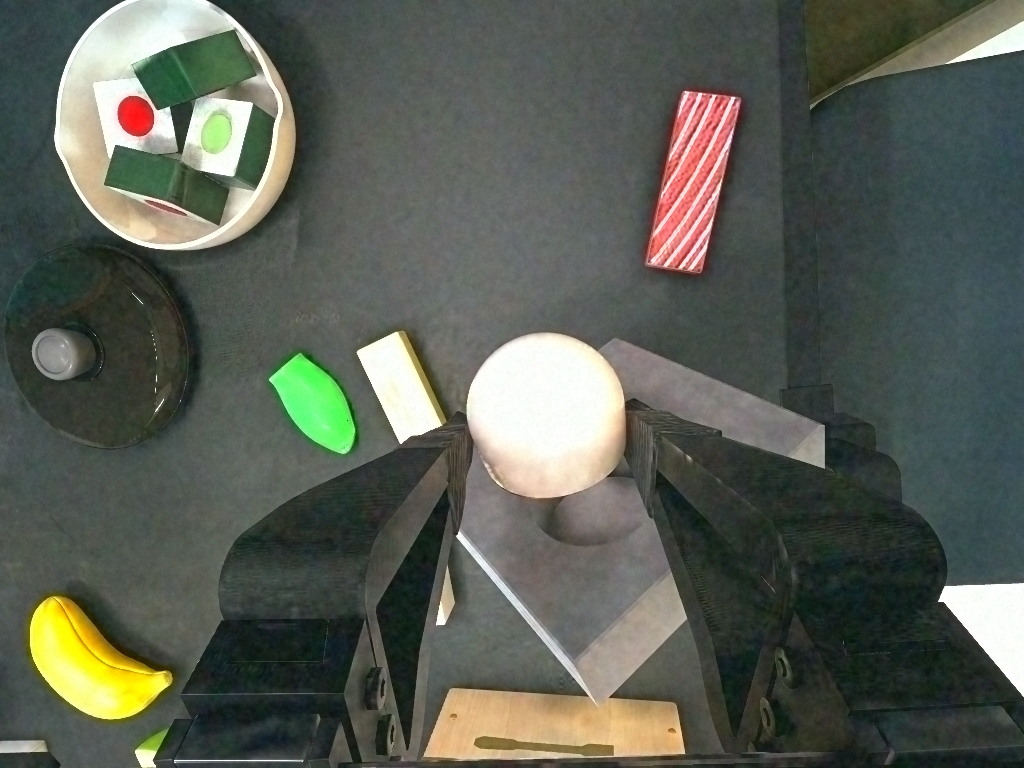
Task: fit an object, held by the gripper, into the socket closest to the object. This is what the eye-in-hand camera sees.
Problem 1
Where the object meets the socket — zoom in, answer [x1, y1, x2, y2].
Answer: [280, 230, 700, 650]
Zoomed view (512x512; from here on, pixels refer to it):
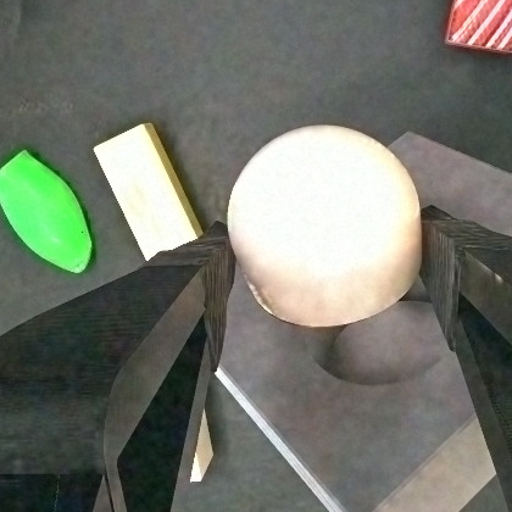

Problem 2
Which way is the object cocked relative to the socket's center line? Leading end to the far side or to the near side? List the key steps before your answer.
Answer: If it were straight, the object would be seen about 47° from end-on
It's seen about 49° from end-on
Its rear end leans 49 - 47 = 2° to the far side, so its leading end points to the near side
Final answer: Near side

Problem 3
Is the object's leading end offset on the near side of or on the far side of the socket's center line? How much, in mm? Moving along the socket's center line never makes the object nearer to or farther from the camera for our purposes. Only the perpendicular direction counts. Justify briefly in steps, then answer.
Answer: Leading end at [334, 266], socket at [382, 314]
Gap along the axis ≈ 29.4 mm
Pushed straight in, it lands at [369, 350]
Its miss has a component of 29.6 px to the near side
Scale that way ≈ 3.21 px/mm
Offset = 29.6 / 3.21 = 9.2 mm
Final answer: Near side, 9.2 mm

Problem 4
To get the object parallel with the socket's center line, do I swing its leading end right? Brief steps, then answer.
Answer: Leading end at [334, 266]
30 mm back along its center line: [307, 148]
If it were straight, that would be at [289, 158]
The difference has a component of 20.1 px right
At about 5.32 px/mm, that's 20.1 / 5.32 = 3.8 mm
Its rear end leans asin(3.8 / 30) = 7° that way, so its leading end points left
Final answer: Yes
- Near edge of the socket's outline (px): [409, 378]
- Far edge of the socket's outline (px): [360, 261]
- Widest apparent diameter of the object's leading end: 174 px
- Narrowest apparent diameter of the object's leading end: 114 px
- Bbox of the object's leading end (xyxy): [251, 213, 422, 330]
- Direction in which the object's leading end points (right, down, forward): [0.22, 0.81, 0.54]
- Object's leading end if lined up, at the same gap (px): [350, 230]
